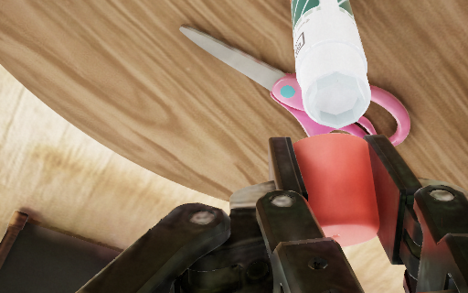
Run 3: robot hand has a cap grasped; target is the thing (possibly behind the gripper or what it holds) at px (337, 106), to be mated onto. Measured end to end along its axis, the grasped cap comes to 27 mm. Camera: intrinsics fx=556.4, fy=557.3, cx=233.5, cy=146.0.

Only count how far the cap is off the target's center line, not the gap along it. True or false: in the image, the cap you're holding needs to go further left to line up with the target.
False

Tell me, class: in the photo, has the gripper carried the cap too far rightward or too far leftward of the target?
It has carried it too far leftward.

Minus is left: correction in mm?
6.0 mm

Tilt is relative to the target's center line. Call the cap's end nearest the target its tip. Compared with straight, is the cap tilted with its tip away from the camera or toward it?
It's tilted with its tip toward the camera.

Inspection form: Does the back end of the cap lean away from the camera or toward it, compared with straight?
The back end leans 26° away from the camera.
